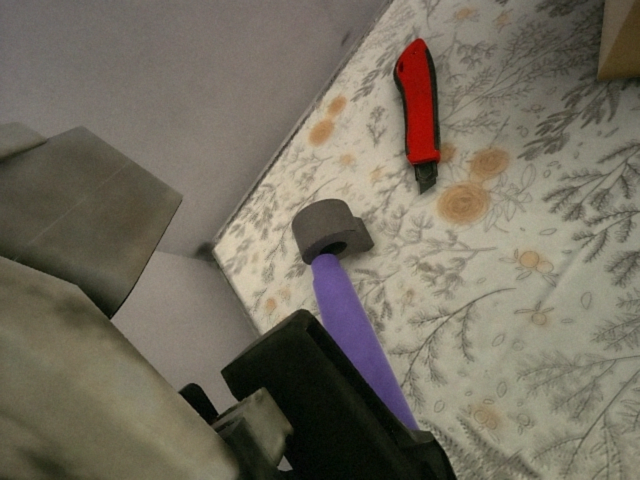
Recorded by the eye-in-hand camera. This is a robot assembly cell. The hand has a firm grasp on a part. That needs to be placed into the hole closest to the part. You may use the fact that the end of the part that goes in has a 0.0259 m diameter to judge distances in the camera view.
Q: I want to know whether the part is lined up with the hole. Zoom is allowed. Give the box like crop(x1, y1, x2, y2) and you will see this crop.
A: crop(230, 240, 390, 400)
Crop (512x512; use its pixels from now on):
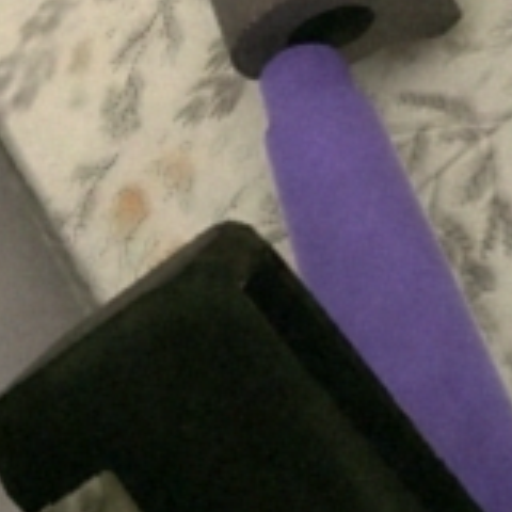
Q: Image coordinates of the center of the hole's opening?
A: [330, 31]
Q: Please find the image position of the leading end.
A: [302, 75]
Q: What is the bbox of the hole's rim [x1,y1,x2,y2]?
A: [286, 4, 374, 56]
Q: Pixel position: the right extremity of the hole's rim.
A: [374, 14]
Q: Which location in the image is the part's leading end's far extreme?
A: [313, 102]
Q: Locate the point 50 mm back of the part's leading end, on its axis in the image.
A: [356, 225]
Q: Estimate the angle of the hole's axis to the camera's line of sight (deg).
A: 65°
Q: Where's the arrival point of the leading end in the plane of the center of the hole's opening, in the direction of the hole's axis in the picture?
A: [291, 47]
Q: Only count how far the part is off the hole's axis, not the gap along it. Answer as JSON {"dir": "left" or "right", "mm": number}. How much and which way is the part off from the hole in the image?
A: {"dir": "left", "mm": 12}
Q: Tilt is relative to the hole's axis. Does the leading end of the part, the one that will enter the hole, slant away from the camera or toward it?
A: away
